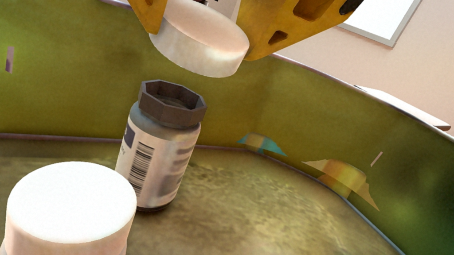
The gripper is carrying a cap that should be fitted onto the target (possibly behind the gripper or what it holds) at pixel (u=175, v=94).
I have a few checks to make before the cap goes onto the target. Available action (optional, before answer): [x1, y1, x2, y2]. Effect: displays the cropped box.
[80, 20, 240, 180]
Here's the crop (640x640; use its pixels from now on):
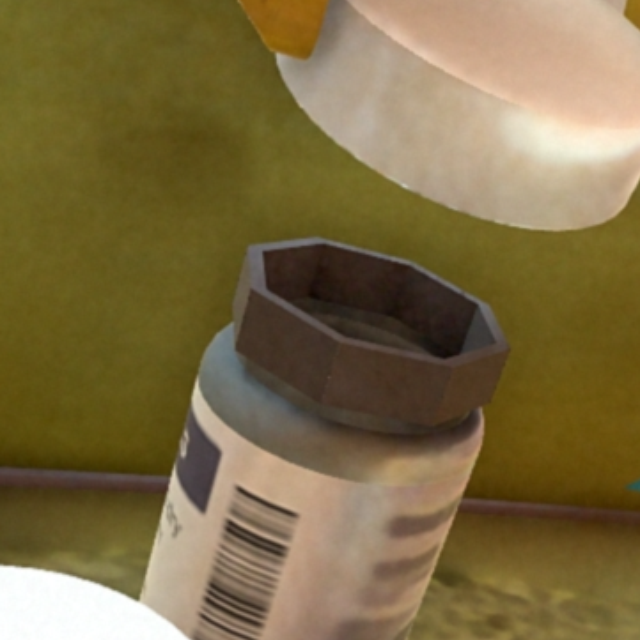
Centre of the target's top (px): (380, 297)
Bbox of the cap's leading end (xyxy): [274, 13, 627, 233]
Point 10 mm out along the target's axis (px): (410, 205)
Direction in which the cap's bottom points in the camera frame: [-0.43, 0.69, 0.58]
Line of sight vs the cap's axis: 65°
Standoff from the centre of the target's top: 20.8 mm
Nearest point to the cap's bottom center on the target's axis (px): (445, 98)
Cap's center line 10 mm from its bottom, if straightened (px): (497, 5)
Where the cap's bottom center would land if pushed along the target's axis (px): (392, 322)
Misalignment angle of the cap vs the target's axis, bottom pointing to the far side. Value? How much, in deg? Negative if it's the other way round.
14
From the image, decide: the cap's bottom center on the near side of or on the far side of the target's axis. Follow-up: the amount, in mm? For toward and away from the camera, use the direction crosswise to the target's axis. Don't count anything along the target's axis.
Near side, 5.4 mm
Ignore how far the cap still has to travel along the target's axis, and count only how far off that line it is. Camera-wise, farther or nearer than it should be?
Nearer
